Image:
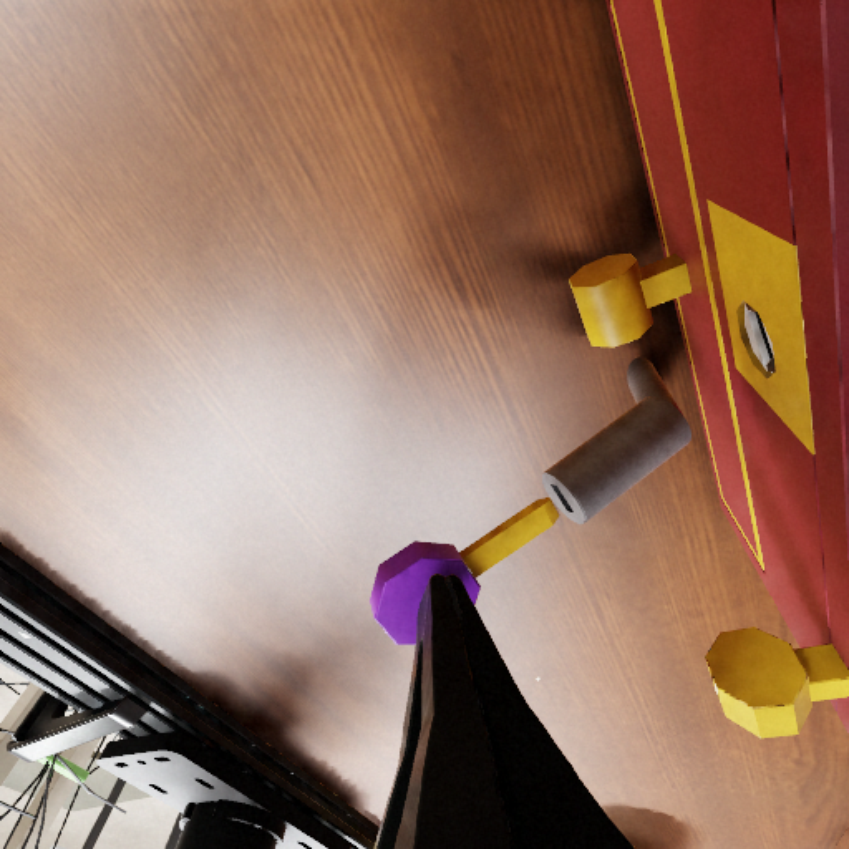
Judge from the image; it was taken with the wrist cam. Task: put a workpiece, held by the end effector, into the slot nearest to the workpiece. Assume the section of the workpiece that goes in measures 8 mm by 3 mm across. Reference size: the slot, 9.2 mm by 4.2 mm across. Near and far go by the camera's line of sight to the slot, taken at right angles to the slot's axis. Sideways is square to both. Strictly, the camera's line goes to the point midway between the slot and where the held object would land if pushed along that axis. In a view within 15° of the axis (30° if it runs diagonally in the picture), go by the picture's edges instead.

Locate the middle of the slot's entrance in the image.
[562, 498]
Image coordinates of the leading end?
[554, 506]
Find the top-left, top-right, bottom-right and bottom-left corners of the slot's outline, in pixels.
[550, 484], [556, 485], [574, 513], [567, 511]
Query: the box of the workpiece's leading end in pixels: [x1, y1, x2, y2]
[547, 495, 561, 517]
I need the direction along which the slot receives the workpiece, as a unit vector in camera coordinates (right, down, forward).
[0.82, -0.55, 0.17]
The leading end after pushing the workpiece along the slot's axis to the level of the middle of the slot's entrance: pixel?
[568, 495]
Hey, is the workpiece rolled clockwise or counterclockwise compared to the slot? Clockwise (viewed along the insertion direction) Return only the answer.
clockwise
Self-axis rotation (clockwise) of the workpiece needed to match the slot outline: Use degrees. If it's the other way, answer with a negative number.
-21
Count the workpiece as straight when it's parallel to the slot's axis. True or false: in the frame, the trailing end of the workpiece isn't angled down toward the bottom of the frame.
True
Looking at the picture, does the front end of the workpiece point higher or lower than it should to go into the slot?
lower
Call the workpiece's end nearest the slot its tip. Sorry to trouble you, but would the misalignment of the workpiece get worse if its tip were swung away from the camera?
No
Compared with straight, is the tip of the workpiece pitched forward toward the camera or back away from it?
The tip is pitched forward toward the camera.
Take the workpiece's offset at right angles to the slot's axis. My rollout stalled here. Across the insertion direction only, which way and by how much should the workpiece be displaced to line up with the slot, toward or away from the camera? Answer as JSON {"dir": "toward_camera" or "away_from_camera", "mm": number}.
{"dir": "away_from_camera", "mm": 5.9}
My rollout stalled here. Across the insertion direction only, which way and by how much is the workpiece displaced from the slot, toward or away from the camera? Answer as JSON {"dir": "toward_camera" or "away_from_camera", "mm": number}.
{"dir": "toward_camera", "mm": 5.9}
